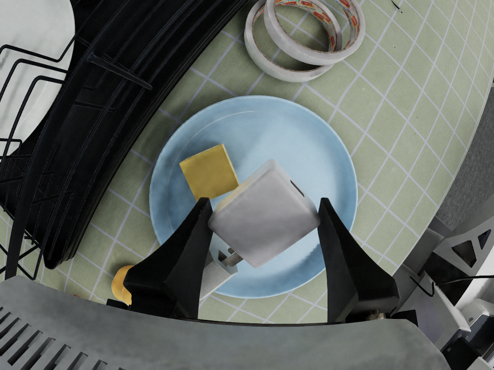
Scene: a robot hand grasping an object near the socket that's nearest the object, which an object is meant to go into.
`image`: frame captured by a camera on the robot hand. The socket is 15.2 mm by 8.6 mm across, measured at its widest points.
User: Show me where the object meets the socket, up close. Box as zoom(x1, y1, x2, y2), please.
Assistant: zoom(180, 200, 290, 310)
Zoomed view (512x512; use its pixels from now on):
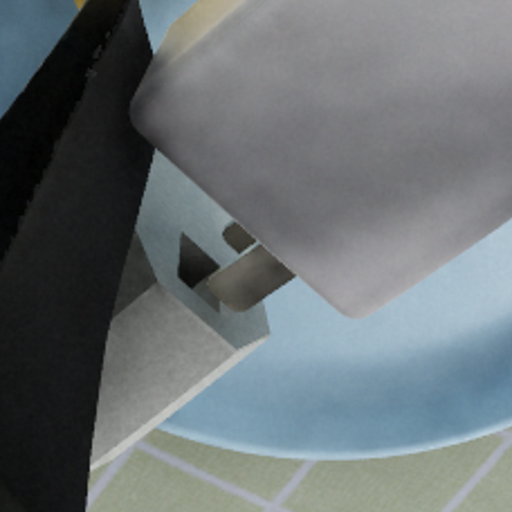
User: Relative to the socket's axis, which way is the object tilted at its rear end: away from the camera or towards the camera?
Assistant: Towards
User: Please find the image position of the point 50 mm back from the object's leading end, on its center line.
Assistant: (492, 76)
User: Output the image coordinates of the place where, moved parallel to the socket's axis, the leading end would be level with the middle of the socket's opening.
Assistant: (208, 288)
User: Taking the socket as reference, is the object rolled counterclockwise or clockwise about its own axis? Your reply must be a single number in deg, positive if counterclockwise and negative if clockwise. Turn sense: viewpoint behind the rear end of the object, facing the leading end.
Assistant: -0.5
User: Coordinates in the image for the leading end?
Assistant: (228, 272)
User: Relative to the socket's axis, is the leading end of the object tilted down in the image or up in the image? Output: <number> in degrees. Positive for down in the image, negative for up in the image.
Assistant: -3.6
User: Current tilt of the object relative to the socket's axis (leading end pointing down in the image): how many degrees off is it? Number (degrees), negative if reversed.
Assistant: -3.6
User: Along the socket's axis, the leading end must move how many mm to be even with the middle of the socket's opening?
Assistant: 4.1 mm
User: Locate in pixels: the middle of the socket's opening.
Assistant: (199, 271)
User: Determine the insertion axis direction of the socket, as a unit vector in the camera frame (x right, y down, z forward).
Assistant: [-0.74, 0.67, 0.08]
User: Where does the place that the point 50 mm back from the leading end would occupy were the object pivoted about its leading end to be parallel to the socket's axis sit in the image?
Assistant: (485, 49)
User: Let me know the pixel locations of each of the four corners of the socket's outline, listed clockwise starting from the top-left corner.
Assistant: (181, 230), (219, 265), (219, 314), (177, 277)
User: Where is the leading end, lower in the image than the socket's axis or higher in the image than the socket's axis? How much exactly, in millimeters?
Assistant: Lower, 2.9 mm
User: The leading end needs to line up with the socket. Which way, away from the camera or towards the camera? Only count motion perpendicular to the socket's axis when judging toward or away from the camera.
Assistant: Away
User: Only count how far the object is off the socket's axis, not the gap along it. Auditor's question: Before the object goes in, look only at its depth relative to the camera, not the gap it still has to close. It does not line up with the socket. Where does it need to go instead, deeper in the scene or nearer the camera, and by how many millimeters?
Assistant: Deeper in the scene, 2.1 mm
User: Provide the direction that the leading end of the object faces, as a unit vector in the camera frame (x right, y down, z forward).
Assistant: [-0.72, 0.62, 0.31]
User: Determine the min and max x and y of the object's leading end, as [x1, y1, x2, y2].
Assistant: [201, 230, 252, 316]
